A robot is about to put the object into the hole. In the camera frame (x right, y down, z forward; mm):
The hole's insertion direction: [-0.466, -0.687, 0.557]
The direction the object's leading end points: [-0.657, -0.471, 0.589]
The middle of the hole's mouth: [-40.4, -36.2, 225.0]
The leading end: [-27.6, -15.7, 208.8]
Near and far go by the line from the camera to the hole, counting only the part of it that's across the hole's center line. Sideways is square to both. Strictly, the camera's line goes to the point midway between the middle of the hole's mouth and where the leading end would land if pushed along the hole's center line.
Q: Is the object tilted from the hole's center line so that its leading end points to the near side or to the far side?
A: far side
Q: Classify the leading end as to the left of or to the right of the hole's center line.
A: left
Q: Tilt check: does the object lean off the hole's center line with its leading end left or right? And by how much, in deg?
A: left, 16 deg
